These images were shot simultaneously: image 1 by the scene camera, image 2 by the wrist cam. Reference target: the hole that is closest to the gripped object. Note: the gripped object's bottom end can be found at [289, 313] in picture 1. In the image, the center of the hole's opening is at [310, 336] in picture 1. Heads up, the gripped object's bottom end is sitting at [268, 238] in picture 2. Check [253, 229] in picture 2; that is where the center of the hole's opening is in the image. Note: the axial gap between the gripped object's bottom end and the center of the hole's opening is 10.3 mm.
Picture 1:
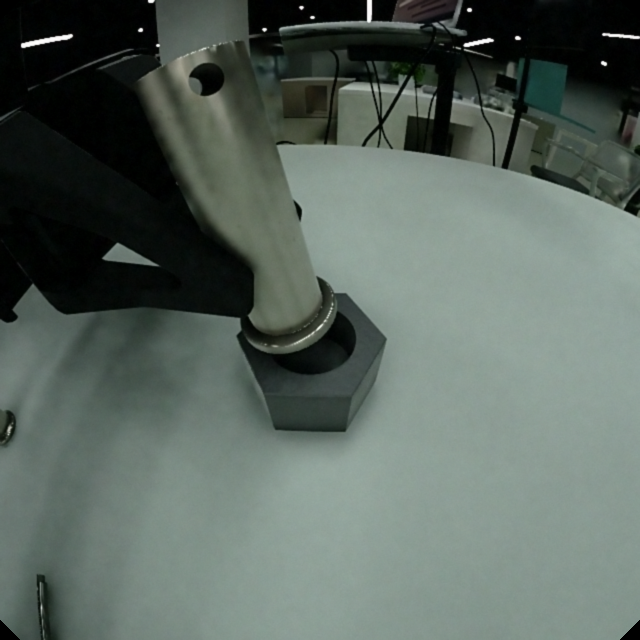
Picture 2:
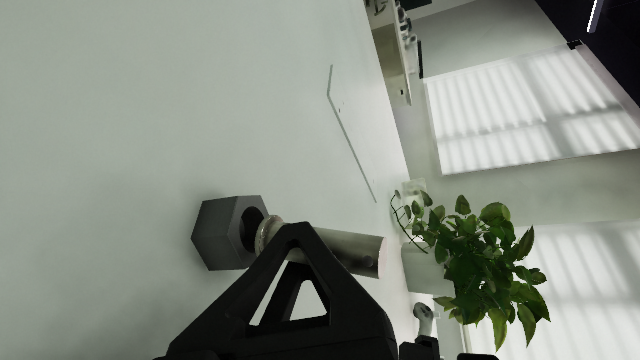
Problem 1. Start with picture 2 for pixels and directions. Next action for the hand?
Tilt the gripped object's rear end 12° up in the image and 2° away from the camera, pivoting on its leading end. Shift the gripped object 5 mm up in the image and 1 mm away from the camera. Then push it straight in.
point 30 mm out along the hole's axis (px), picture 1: [308, 249]
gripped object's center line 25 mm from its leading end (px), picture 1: [256, 238]
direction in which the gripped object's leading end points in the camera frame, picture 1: [0.21, 0.63, 0.75]
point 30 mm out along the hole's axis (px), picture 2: [300, 224]
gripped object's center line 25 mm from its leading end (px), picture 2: [308, 245]
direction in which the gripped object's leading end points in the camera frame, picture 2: [-0.91, -0.07, 0.41]
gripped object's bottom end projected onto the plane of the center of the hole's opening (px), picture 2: [252, 239]
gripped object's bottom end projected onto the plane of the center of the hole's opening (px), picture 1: [291, 338]
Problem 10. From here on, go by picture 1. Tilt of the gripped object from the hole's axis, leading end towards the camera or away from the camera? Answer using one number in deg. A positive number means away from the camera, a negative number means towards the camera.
2
